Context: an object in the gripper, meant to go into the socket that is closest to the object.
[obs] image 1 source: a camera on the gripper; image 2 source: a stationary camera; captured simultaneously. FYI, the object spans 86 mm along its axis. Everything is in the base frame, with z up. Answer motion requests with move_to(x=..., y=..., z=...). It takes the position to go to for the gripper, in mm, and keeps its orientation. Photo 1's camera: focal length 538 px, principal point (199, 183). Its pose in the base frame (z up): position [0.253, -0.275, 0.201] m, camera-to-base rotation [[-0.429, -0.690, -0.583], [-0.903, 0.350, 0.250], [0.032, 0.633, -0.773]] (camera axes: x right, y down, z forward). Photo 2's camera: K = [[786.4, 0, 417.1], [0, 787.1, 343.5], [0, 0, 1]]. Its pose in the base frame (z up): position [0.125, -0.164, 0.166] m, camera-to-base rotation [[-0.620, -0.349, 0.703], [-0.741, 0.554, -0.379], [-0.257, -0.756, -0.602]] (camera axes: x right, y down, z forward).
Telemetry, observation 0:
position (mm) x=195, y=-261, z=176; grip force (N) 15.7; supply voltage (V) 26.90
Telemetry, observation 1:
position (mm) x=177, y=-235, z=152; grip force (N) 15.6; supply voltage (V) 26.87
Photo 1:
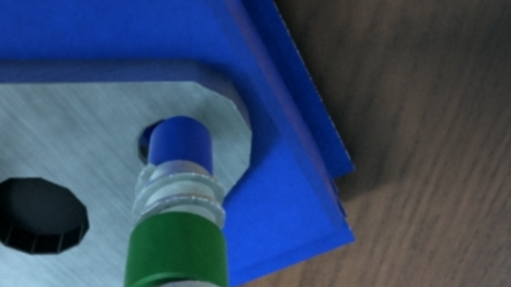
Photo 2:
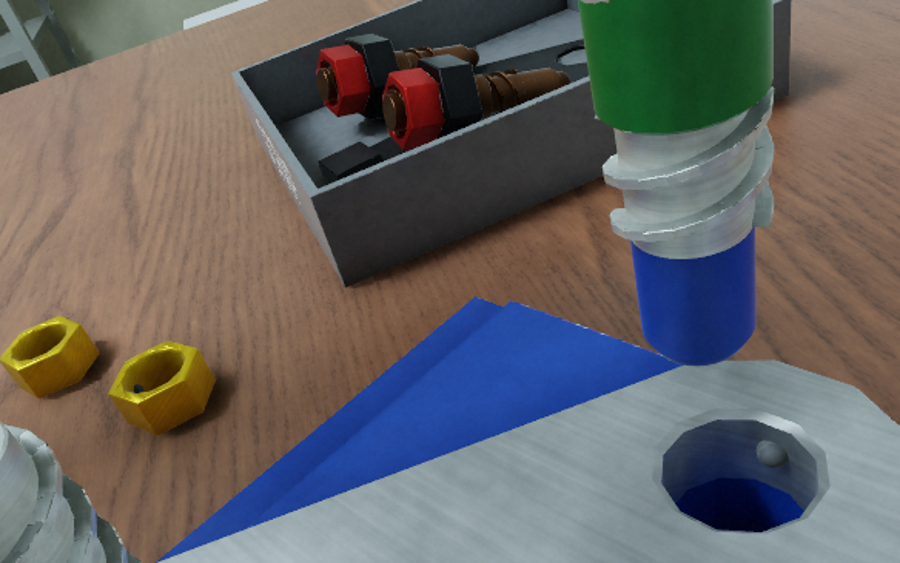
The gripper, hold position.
move_to(x=177, y=-235, z=152)

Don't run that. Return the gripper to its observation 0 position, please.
move_to(x=195, y=-261, z=176)
